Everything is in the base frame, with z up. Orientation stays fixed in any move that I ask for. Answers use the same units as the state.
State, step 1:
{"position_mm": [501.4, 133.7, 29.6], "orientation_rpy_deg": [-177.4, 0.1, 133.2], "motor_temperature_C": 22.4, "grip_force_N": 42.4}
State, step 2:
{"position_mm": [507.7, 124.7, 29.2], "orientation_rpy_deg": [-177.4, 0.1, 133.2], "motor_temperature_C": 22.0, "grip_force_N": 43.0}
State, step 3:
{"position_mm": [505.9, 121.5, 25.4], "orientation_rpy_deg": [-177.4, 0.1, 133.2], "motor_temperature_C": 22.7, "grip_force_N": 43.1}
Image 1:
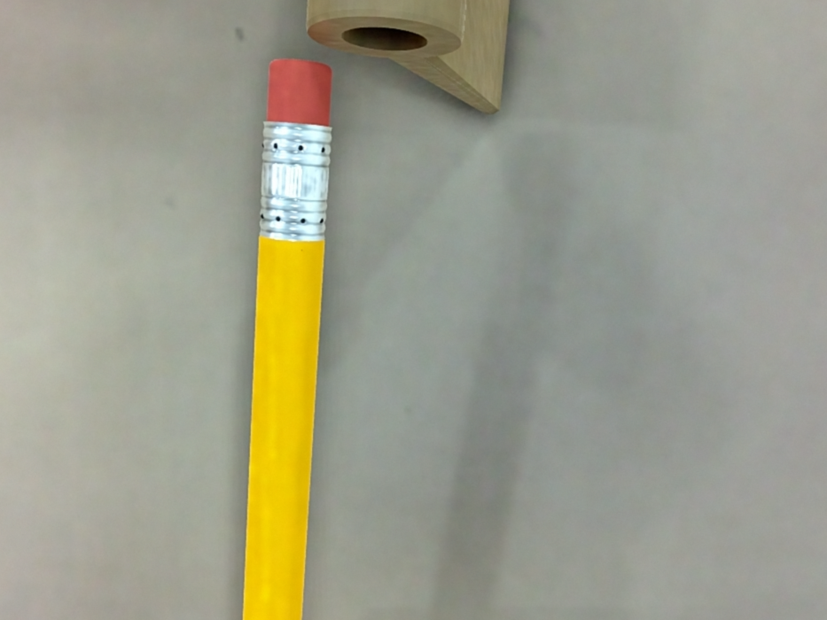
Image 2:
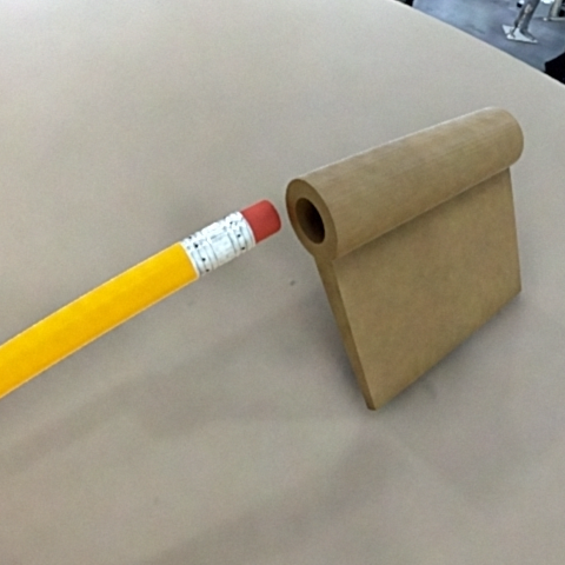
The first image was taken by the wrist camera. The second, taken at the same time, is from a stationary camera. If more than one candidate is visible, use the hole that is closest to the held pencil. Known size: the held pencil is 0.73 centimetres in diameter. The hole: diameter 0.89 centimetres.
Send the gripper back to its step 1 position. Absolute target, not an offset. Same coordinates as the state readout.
[501.4, 133.7, 29.6]
